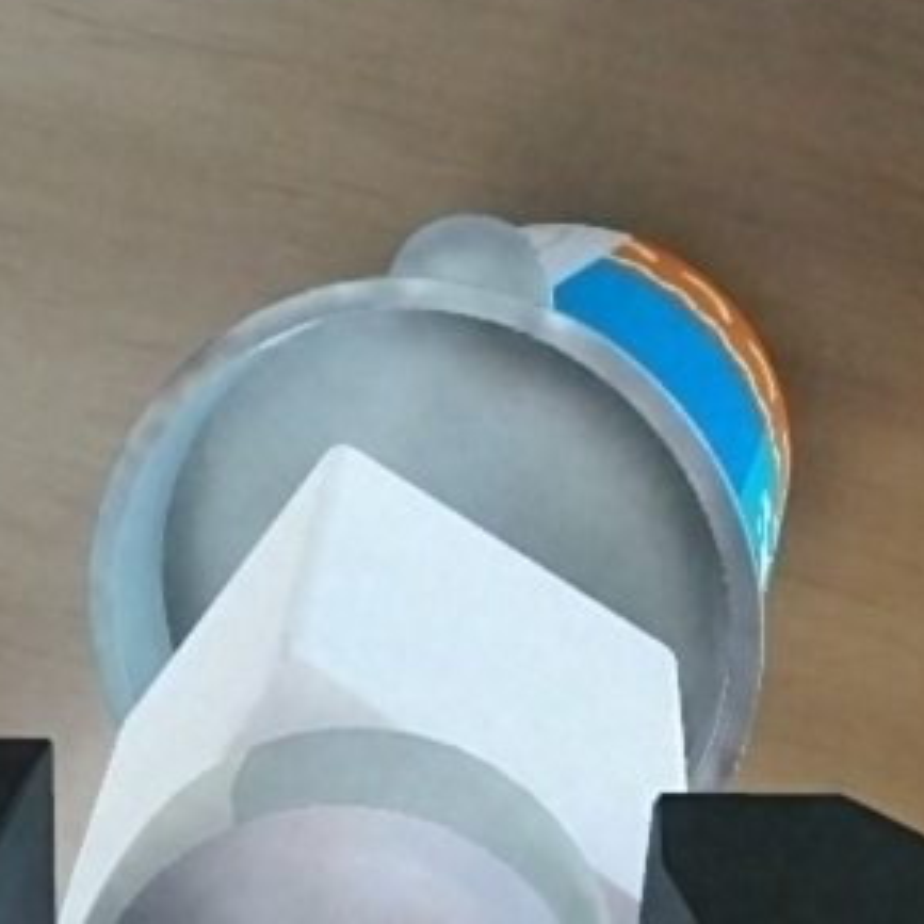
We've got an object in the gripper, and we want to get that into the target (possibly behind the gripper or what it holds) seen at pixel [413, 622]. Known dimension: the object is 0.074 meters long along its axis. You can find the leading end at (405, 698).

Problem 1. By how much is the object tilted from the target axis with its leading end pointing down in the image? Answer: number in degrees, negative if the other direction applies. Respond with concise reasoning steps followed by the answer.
Leading end at (405, 698)
30 mm back along its center line: (381, 808)
If it were straight, that would be at (293, 843)
The difference has a component of 37.5 px up in the image
At about 13.88 px/mm, that's 37.5 / 13.88 = 2.7 mm
Its rear end leans asin(2.7 / 30) = 5° that way, so its leading end points down in the image
Answer: +5
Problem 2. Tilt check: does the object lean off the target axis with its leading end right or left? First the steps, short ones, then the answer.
Leading end at (405, 698)
30 mm back along its center line: (381, 808)
If it were straight, that would be at (293, 843)
The difference has a component of 85.0 px right
At about 13.93 px/mm, that's 85.0 / 13.93 = 6.1 mm
Its rear end leans asin(6.1 / 30) = 12° that way, so its leading end points left
Answer: left
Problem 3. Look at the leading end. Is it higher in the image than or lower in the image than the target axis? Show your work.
Leading end at (405, 698), target at (413, 622)
Gap along the axis ≈ 17.2 mm
Pushed straight in, it lands at (452, 637)
Its miss has a component of 12.9 px down in the image
Scale that way ≈ 10.15 px/mm
Offset = 12.9 / 10.15 = 1.3 mm
Answer: lower
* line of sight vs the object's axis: 15 degrees
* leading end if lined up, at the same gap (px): (362, 681)
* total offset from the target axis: 4.1 mm
